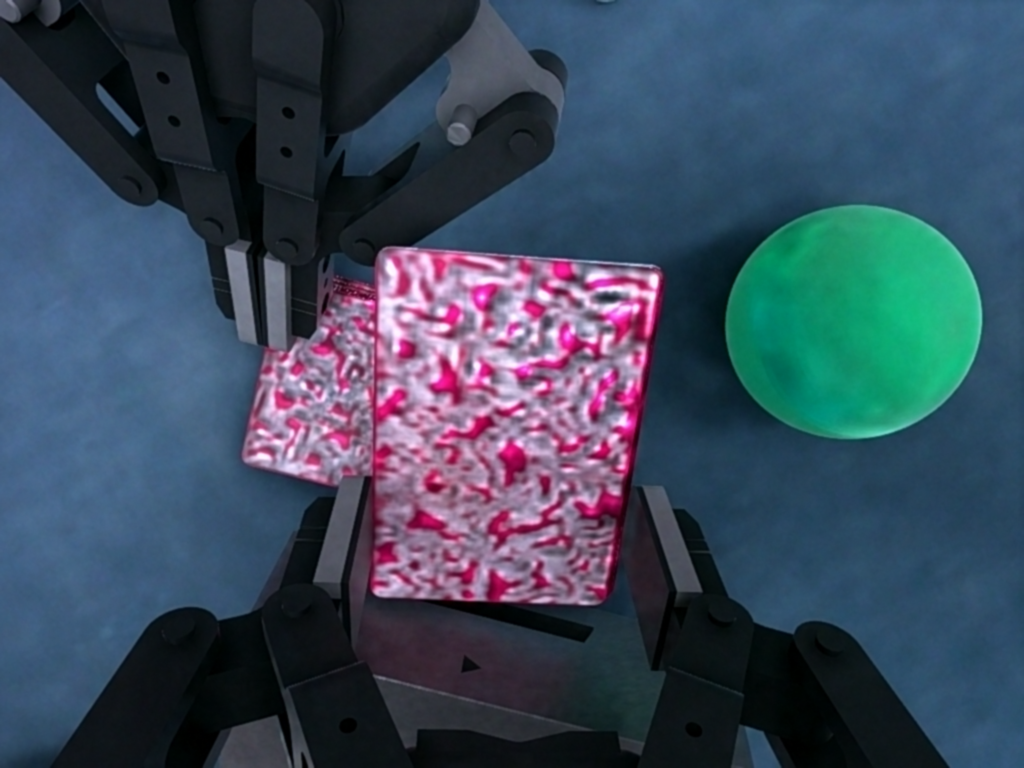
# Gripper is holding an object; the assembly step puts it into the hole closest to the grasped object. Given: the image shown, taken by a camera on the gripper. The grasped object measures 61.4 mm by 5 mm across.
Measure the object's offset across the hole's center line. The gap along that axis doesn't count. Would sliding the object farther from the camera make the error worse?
No
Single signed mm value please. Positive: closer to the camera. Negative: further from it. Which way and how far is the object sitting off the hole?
1.7
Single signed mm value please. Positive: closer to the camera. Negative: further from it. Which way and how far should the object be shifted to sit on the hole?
-1.7
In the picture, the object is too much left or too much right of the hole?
Too much right
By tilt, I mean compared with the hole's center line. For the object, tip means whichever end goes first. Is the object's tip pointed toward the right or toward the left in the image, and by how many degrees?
Toward the right, 11.4°
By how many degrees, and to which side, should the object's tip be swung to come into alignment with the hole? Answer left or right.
11.4 degrees, left
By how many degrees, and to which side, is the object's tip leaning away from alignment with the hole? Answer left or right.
11.4 degrees, right
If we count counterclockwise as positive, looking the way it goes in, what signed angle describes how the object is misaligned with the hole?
6.5°
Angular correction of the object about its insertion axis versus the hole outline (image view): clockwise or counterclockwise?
clockwise
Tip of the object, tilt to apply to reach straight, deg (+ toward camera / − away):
-3.4°
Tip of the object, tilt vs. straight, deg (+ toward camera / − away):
3.4°
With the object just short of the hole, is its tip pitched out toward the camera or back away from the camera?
Out toward the camera
